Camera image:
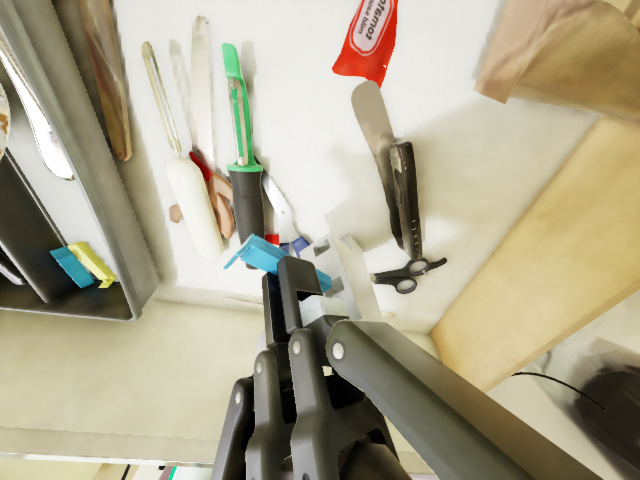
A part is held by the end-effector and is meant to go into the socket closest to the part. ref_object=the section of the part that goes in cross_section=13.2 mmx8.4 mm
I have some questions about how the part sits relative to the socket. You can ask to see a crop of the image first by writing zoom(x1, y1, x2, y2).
zoom(250, 220, 360, 330)
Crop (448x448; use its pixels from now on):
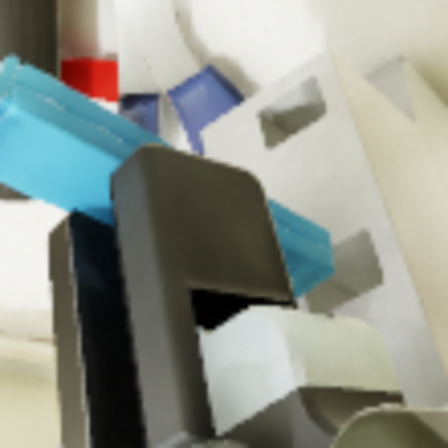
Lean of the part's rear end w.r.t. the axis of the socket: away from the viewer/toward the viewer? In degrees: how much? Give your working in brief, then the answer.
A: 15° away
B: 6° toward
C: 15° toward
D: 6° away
Leading end at (305, 271)
50 mm back along its center line: (23, 131)
If it were straight, that would be at (64, 154)
The difference has a component of 60.3 px away from the viewer
At about 4.55 px/mm, that's 60.3 / 4.55 = 13.3 mm
Its rear end leans asin(13.3 / 50) = 15° that way, so its leading end points toward the viewer
So: A
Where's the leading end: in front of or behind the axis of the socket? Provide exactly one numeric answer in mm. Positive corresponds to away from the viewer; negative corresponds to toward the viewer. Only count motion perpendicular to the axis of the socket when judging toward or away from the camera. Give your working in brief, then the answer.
Leading end at (305, 271), socket at (339, 273)
Gap along the axis ≈ 15.0 mm
Pushed straight in, it lands at (353, 295)
Its miss has a component of 21.4 px toward the viewer
Scale that way ≈ 4.84 px/mm
Offset = 21.4 / 4.84 = 4.4 mm
So: -4.4
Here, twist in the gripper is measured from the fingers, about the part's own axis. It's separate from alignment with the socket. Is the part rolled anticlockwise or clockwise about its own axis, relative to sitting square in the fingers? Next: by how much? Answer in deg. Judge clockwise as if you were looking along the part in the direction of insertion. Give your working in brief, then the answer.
Across its leading end, its midline runs from (277, 291) to (335, 251)
Square in the fingers, that would run from (277, 291) to (335, 251)
So it's rolled about 0°
So: 0°
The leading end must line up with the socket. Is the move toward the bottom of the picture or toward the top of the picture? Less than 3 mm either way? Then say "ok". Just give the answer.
ok
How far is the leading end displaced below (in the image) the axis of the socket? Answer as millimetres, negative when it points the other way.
2.2
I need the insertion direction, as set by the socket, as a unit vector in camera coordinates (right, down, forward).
[0.57, 0.44, 0.70]
